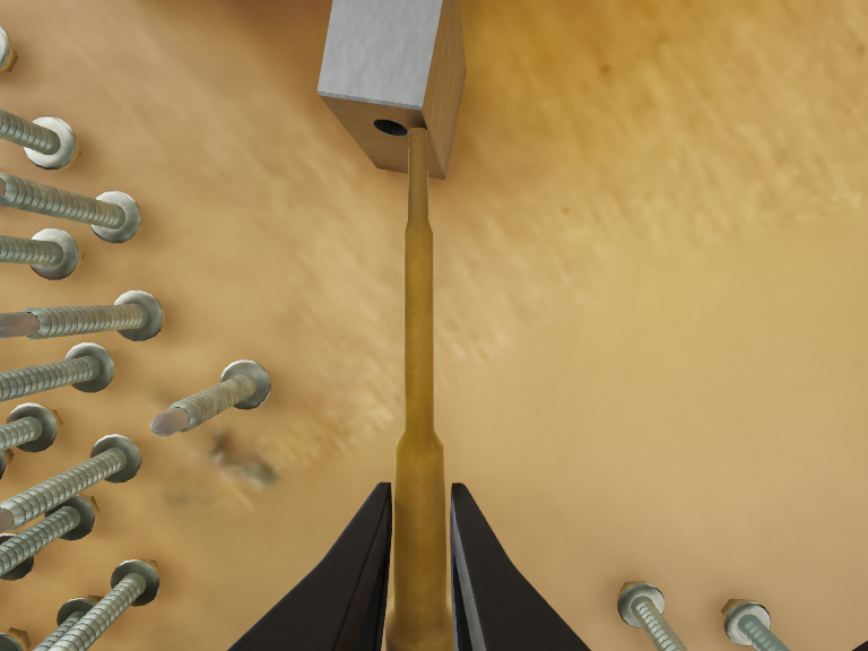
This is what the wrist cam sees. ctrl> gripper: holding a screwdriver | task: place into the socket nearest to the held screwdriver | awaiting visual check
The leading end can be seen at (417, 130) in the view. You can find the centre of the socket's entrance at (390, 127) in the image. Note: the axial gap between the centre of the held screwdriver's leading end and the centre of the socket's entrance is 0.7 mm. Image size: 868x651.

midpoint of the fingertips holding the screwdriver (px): (421, 502)
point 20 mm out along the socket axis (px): (372, 226)
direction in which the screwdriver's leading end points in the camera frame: [0.00, -0.98, -0.18]
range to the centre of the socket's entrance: 9.4 cm
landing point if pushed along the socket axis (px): (418, 126)
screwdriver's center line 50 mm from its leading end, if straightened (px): (369, 380)
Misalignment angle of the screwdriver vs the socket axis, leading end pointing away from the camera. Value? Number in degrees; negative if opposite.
-5
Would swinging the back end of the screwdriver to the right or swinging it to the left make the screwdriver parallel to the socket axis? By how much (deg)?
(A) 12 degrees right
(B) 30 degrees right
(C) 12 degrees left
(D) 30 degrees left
C
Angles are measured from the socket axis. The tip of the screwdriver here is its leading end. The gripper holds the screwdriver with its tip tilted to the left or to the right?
The tip is tilted to the left.
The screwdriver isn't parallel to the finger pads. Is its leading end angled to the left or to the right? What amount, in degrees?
left, 1 degree
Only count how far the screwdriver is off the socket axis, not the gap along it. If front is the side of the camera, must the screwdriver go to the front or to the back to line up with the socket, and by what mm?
To the back, 4.3 mm.
